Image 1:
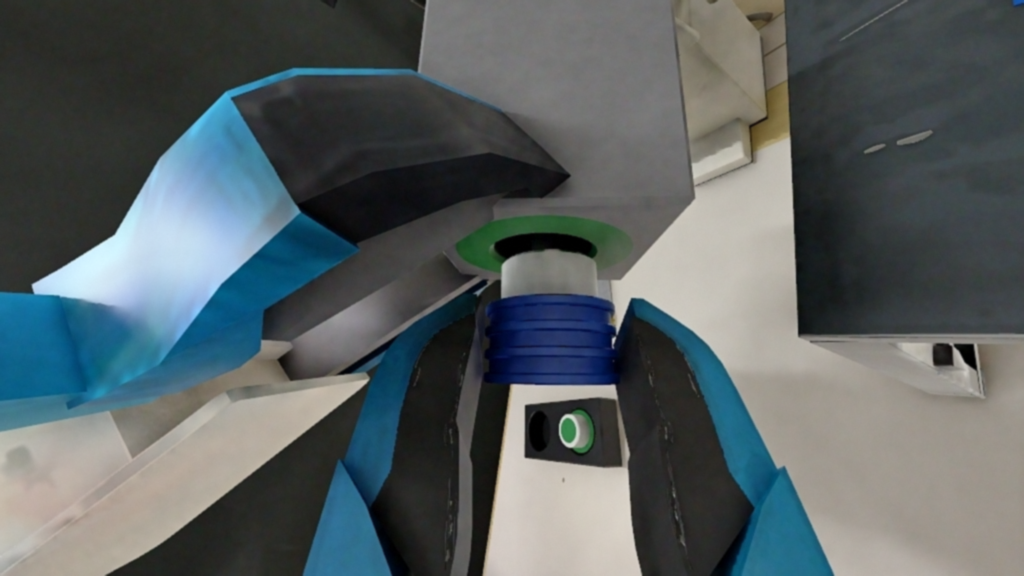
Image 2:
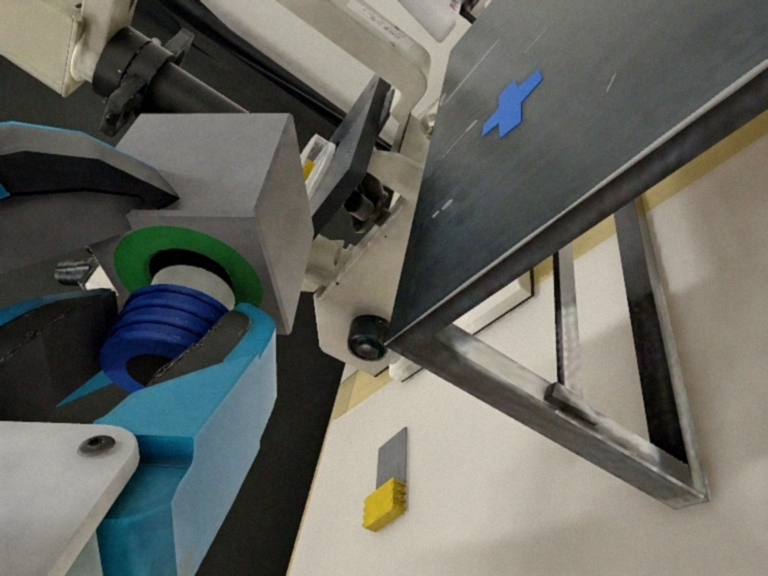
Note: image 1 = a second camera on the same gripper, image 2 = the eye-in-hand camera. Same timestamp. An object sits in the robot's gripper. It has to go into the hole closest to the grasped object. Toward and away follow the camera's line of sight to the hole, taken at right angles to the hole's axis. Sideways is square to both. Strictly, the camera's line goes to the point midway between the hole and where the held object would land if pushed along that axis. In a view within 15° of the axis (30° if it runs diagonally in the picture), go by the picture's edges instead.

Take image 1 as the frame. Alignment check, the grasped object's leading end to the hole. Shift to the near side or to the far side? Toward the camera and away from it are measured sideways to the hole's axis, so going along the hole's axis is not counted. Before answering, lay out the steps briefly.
Image 1: leading end at [548, 265], hole at [541, 253]
Image 2: leading end at [194, 292], hole at [189, 280]
Let g be the gap along the axis, d the offset away from image 1's camera, and s the offset to the right in image 1
s ≈ 2.2 mm
In image 1 it looks 4.1 mm out along the axis: 0.94 g + 0.33 d = 4.1
In image 2 it looks 3.6 mm across the axis (right is positive): 0.54 d + 0.84 s = 3.6
Solving: g = 3.2 mm, d = 3.2 mm
Answer: near side
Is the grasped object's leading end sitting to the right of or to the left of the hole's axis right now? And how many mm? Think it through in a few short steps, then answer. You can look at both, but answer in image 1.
Leading end at [548, 265], hole at [541, 253]
Gap along the axis ≈ 3.2 mm
Pushed straight in, it lands at [548, 256]
Its miss has a component of 6.3 px right
Scale that way ≈ 2.93 px/mm
Offset = 6.3 / 2.93 = 2.2 mm
Answer: right, 2.2 mm
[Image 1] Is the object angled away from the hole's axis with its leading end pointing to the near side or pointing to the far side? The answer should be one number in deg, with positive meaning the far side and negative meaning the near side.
1
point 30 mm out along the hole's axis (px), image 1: [542, 342]
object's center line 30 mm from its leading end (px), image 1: [549, 353]
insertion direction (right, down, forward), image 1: [0.02, -0.97, 0.23]
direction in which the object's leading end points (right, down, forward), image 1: [0.01, -0.97, 0.25]
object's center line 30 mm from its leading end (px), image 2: [170, 353]
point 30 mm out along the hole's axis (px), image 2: [163, 341]
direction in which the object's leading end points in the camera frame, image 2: [0.04, -0.73, 0.68]
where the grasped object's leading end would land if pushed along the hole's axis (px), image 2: [197, 286]
